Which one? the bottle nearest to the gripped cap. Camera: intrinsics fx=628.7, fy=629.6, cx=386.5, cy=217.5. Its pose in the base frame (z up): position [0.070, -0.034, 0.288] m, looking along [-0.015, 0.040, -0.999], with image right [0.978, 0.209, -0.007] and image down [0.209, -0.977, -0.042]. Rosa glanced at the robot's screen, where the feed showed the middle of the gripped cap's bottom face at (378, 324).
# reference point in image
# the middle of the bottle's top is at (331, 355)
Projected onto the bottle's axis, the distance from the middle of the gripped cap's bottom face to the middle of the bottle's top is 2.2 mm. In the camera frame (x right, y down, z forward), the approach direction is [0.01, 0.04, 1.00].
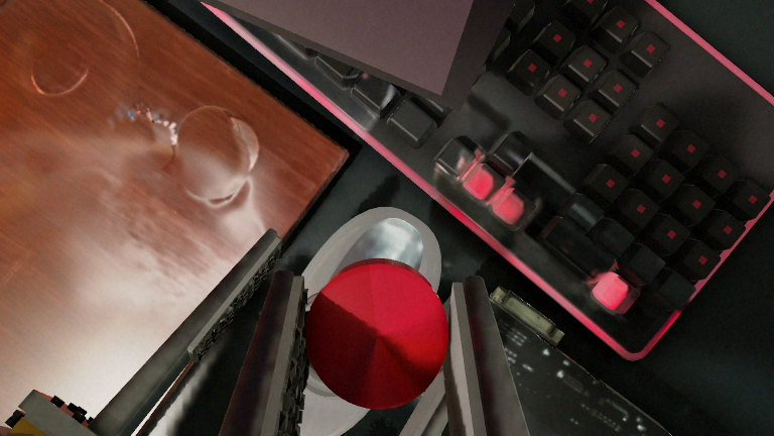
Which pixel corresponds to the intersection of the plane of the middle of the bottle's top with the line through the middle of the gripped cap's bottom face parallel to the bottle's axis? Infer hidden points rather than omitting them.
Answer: (378, 322)
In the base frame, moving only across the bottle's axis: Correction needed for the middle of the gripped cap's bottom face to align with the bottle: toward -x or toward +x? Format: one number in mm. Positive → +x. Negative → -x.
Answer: -9
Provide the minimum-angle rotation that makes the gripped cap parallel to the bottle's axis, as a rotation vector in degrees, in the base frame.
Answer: [-1, -1, 0]
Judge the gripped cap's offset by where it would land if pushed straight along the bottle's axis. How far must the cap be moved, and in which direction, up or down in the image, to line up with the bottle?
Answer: 8 mm down
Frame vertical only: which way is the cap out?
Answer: Toward the top
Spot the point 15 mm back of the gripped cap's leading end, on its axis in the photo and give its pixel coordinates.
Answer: (377, 334)
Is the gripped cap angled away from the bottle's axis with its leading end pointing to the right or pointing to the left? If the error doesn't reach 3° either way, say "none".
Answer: none
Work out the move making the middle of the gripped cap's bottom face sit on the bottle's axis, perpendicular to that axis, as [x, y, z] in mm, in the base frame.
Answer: [-9.1, -9.8, 0.0]
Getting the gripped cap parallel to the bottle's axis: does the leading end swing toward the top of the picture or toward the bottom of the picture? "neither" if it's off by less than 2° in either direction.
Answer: neither
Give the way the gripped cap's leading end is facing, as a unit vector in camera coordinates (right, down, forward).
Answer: [-0.01, 0.03, 1.00]
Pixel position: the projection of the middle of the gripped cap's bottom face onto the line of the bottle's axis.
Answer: (330, 357)
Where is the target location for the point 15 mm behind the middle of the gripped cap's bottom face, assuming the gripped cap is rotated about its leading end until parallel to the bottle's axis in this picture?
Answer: (376, 333)
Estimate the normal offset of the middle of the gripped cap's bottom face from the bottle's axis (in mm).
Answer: 13 mm
